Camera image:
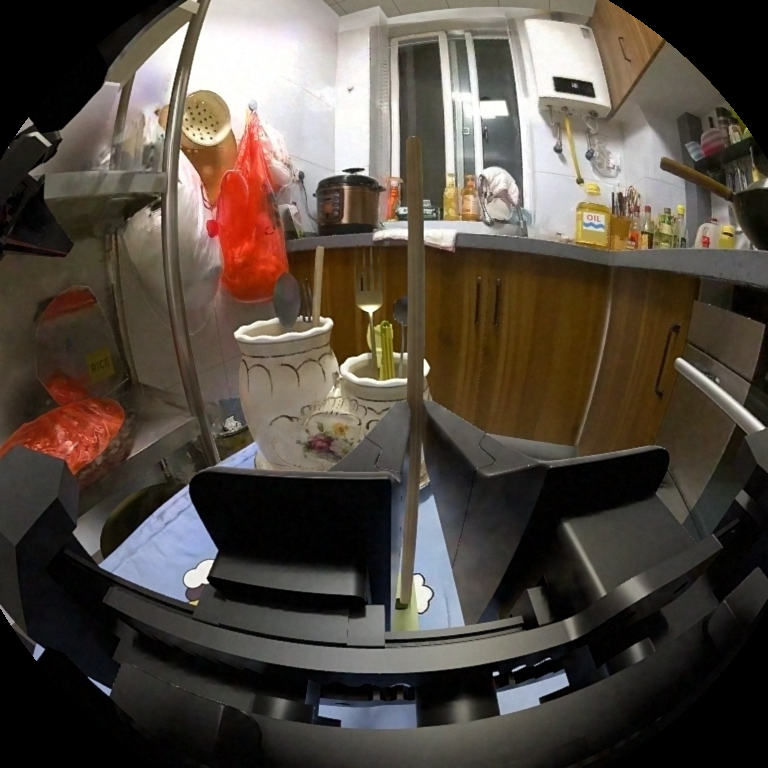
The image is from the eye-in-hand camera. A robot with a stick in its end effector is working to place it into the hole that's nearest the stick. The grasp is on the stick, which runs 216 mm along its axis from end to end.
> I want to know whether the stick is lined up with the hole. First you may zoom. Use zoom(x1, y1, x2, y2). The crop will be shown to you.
zoom(370, 530, 470, 630)
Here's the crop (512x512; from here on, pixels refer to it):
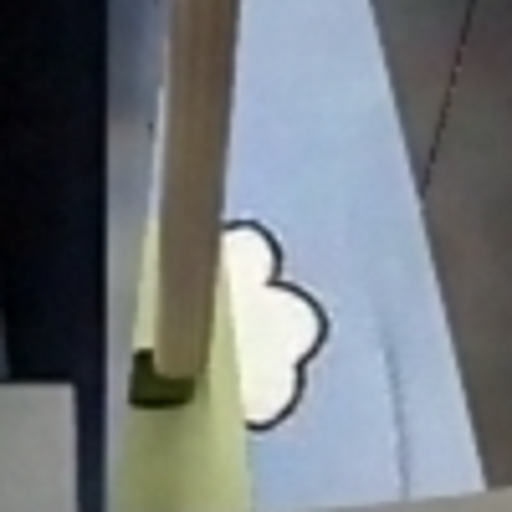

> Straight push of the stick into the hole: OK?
Not yet. Swing the stick's back end 4° toward the camera, pivoting on its leading end. Move the stick 2 mm left and 2 mm toward the camera. Then guide it straight in.

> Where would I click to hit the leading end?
[181, 358]

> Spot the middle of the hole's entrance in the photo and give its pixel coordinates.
[158, 378]

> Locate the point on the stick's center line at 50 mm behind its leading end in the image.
[198, 99]

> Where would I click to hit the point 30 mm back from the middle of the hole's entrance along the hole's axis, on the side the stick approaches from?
[164, 255]

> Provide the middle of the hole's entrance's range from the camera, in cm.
19.5 cm

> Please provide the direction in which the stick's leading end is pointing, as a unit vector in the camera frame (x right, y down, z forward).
[0.01, 0.94, 0.33]

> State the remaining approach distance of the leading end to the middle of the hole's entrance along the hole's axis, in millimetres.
2 mm

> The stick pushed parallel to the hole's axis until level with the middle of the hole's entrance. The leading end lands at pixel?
[180, 364]

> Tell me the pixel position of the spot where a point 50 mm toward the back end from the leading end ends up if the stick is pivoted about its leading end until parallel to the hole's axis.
[197, 124]

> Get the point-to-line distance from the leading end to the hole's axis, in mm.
3 mm
